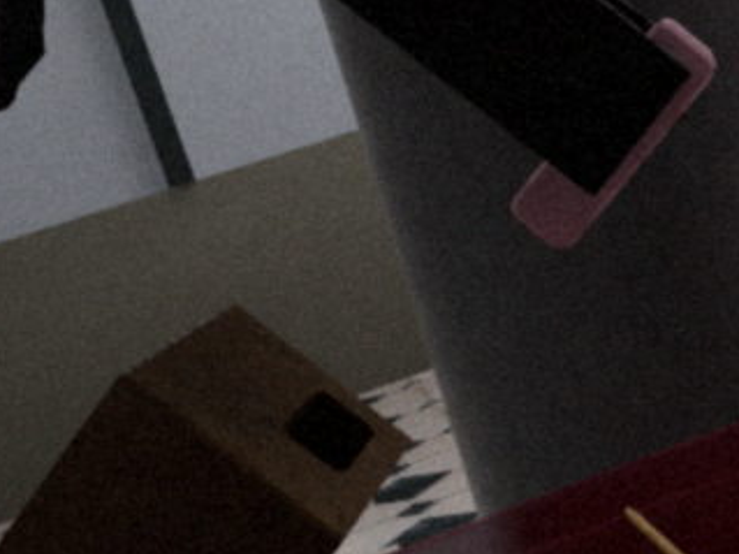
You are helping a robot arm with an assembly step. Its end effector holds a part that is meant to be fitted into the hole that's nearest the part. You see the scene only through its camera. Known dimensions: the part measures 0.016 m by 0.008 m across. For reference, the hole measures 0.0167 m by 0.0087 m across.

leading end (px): (540, 222)
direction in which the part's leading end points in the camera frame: [-0.63, 0.74, 0.22]
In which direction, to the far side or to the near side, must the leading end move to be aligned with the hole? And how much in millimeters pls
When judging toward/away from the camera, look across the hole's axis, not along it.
near side, 0.5 mm
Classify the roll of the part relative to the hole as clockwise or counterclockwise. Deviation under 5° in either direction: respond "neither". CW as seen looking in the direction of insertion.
neither
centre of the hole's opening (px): (330, 429)
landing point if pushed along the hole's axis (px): (362, 451)
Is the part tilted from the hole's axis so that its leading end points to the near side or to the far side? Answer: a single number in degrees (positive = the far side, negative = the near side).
0
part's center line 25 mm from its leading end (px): (686, 45)
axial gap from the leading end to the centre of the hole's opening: 34.3 mm
